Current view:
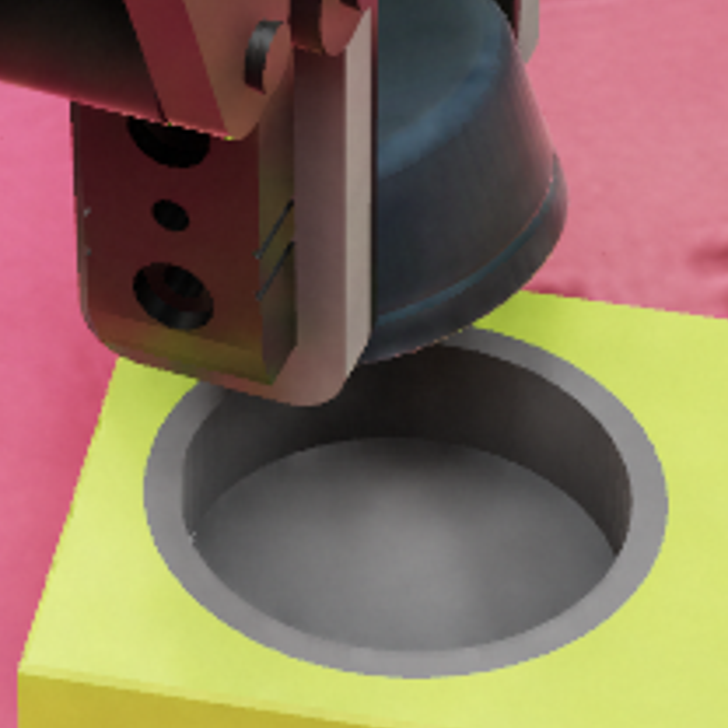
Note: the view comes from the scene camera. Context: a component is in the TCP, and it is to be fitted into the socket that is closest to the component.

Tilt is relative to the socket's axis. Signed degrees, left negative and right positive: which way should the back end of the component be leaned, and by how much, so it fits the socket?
+18°

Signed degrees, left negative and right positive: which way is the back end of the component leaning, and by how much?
-18°

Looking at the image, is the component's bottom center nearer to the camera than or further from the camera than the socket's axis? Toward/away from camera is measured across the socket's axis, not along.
further

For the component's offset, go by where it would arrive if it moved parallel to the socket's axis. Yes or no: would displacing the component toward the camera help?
Yes

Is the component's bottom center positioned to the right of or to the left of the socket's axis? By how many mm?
left, 3.1 mm

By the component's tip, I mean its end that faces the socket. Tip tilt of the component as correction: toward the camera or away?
As correction, the tip should be tilted 5° away from the camera.
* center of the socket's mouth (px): [405, 491]
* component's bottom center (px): [378, 248]
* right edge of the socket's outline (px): [632, 503]
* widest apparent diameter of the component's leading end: 399 px
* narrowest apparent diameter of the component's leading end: 218 px
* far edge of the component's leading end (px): [390, 135]
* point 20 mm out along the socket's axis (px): [415, 300]
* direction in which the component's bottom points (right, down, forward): [0.28, 0.79, 0.55]
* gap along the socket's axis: 10.3 mm
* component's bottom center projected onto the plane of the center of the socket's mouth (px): [374, 344]
